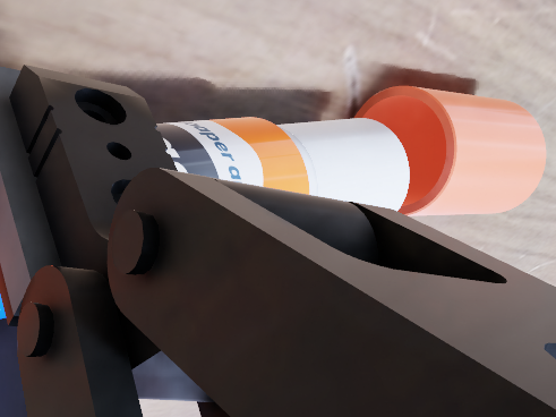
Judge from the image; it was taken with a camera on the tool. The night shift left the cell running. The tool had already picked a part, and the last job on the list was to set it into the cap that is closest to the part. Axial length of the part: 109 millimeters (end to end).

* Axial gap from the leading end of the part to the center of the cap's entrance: 8 mm
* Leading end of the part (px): (362, 172)
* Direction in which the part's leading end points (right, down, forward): [0.73, -0.12, 0.67]

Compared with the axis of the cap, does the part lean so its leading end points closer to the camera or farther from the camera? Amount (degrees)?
Farther, 1.7 degrees

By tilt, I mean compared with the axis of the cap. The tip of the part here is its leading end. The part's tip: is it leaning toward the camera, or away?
away
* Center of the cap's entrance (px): (396, 151)
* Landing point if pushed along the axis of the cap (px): (386, 173)

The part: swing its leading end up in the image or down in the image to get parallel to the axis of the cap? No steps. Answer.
Down

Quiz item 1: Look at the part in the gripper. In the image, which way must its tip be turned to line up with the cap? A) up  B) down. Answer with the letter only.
B

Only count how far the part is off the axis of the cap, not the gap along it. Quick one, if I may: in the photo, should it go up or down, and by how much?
Up, 4 mm

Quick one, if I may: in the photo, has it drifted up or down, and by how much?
Down, 4 mm
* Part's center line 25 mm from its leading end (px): (278, 185)
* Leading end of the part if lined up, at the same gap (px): (372, 149)

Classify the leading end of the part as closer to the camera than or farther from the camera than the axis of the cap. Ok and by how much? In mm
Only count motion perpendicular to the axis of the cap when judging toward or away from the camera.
Farther, 2 mm

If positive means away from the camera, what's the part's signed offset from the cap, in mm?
+2 mm
